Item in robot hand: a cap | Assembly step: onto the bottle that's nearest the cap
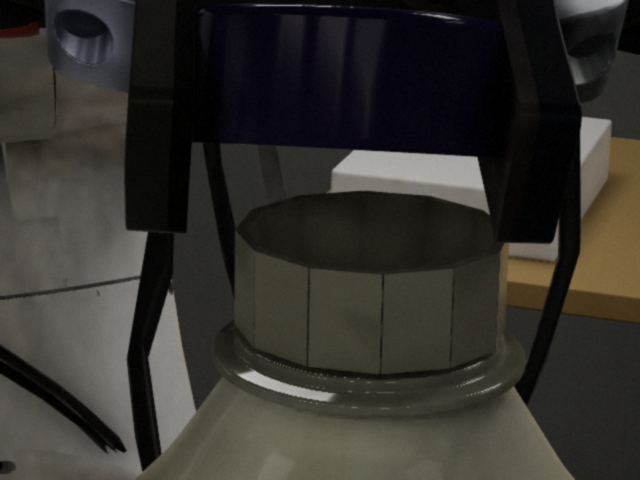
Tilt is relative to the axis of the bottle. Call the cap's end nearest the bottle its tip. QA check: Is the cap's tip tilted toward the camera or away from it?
The tip is tilted 15° toward the camera.
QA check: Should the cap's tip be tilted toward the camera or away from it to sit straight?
The tip should be tilted 15° away from the camera.
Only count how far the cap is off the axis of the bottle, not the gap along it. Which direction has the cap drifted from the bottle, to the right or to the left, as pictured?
It has drifted to the left.
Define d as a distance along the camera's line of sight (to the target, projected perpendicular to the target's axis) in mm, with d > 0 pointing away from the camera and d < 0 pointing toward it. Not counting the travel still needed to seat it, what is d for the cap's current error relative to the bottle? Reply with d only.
-4
